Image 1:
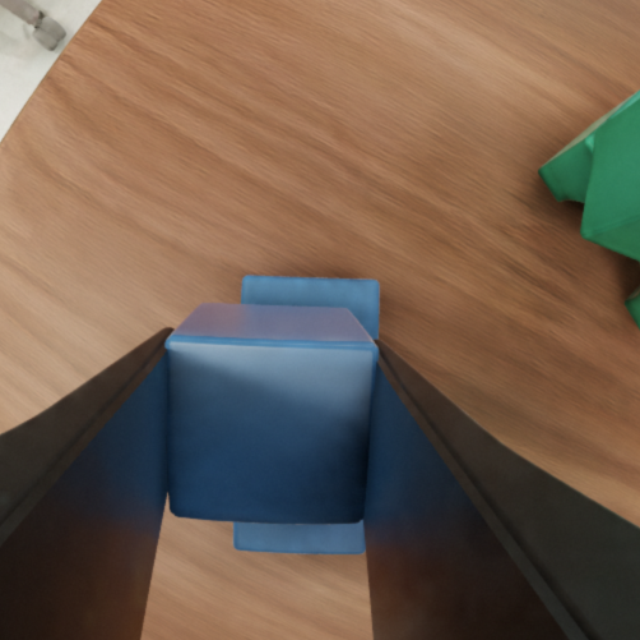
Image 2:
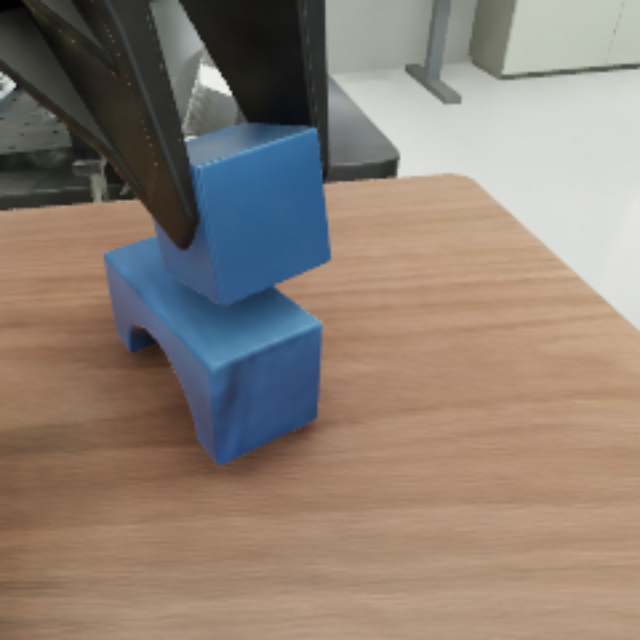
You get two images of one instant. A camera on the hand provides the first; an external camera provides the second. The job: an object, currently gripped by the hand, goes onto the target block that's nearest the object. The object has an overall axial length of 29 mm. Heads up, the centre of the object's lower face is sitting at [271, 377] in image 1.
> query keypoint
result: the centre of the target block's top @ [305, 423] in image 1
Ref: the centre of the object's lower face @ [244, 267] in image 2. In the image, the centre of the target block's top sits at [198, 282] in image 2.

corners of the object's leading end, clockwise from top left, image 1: [196, 301], [351, 306], [342, 446], [196, 441]
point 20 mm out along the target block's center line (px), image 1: [308, 447]
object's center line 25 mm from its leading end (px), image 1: [269, 428]
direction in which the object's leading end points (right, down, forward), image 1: [-0.02, 0.00, 1.00]
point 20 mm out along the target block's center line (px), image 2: [192, 208]
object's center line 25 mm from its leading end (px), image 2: [225, 161]
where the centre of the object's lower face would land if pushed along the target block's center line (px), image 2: [245, 291]
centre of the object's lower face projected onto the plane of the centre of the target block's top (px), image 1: [273, 374]
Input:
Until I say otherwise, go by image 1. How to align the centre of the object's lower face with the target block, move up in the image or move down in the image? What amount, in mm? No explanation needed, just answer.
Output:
down, 10.2 mm
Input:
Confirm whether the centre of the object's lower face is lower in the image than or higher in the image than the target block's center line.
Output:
higher
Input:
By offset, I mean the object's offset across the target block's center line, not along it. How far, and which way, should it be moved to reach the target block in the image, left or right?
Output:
6.6 mm right
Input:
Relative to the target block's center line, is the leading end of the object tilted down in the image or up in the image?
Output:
up
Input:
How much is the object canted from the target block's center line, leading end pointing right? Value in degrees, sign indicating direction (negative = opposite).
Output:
-2
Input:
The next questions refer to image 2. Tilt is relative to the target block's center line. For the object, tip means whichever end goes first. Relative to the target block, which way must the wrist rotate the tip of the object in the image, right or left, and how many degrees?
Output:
Left, 7 degrees
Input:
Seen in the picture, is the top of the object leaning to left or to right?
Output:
left
